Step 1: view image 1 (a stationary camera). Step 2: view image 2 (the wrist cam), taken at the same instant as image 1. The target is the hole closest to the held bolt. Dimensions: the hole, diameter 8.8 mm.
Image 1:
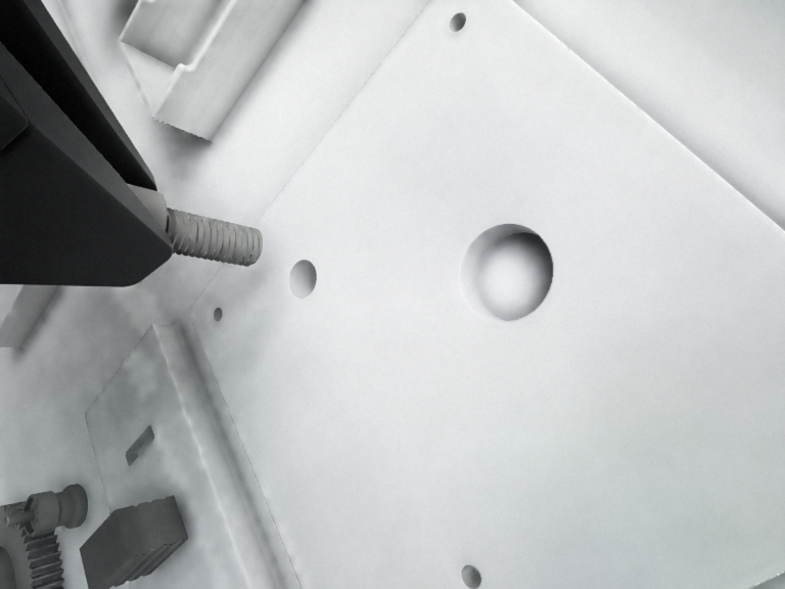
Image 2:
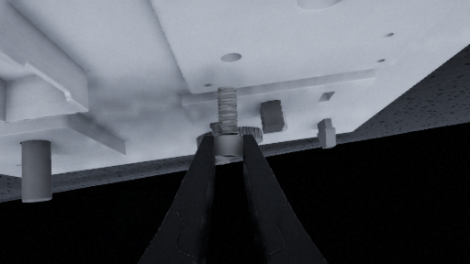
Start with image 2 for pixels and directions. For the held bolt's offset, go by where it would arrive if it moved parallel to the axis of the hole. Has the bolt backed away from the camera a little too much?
No
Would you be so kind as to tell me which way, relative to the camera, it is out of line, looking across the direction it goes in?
Toward the camera
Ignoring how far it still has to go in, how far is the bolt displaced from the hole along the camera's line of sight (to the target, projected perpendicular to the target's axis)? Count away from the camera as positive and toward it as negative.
-3.2 mm
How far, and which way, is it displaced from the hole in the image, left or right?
3.6 mm left
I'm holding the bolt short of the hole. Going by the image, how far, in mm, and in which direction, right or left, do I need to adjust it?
3.6 mm, right
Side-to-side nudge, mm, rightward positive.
3.6 mm
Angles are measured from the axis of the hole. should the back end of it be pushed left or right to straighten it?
right
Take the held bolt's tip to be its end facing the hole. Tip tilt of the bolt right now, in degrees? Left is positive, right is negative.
-7°
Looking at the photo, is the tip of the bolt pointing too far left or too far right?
It's pointing too far right.
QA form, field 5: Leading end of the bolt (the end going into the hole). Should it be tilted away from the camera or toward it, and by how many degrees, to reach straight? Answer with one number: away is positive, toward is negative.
5°
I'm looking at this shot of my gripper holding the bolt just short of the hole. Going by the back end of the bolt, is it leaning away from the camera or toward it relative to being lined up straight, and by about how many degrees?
Away from the camera, 5°
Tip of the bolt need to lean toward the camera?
No
